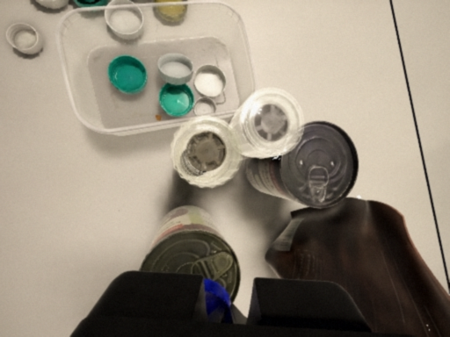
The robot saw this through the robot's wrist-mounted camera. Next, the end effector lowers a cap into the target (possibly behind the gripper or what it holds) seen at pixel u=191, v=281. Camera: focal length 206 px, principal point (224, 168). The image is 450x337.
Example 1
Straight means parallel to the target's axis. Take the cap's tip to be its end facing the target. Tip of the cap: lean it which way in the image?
Left
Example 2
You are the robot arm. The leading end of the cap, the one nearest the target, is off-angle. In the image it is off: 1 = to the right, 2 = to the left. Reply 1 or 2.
1
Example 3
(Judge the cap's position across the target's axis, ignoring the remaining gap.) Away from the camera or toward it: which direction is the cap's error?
Away from the camera.
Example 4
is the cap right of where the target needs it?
yes
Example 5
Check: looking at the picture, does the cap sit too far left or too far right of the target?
Too far right
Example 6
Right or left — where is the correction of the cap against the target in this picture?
Left
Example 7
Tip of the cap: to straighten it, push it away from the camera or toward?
Away
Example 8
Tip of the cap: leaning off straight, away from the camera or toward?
Toward
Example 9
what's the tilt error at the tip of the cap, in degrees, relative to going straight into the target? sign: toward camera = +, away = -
+10°
